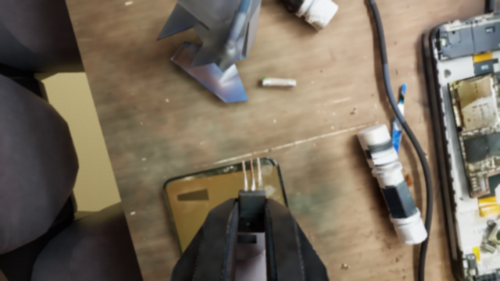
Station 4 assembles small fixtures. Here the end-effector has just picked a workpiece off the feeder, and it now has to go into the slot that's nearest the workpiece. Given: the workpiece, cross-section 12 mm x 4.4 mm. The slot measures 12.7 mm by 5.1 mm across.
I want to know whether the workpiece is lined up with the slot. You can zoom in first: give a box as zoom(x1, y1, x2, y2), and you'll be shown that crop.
zoom(170, 140, 310, 280)
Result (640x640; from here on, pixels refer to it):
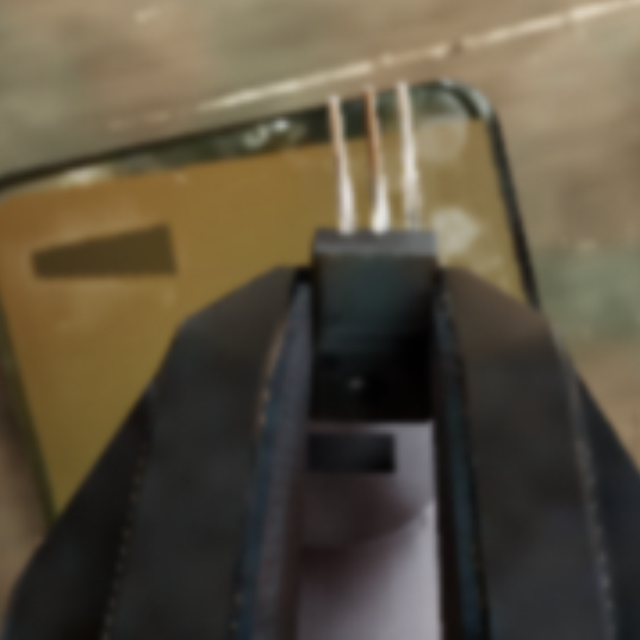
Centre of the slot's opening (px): (326, 452)
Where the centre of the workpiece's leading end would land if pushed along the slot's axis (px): (365, 451)
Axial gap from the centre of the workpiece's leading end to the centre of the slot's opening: 5 mm

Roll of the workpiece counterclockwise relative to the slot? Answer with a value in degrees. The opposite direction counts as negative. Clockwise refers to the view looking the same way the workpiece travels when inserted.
-2

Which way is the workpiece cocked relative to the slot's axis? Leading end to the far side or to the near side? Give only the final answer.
Near side

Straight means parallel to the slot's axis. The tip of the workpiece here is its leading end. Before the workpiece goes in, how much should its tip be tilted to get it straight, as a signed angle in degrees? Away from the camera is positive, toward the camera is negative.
+6°

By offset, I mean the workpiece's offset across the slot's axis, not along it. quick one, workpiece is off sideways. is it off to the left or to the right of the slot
to the right

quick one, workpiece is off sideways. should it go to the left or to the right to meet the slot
to the left
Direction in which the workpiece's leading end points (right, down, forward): [-0.01, 0.94, 0.34]
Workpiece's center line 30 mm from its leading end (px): (367, 104)
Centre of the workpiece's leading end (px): (365, 408)

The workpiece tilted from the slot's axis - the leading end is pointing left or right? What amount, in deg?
Right, 1 degree

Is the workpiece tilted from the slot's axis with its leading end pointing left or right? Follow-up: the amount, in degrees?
Right, 1 degree
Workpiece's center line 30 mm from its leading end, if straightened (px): (371, 123)
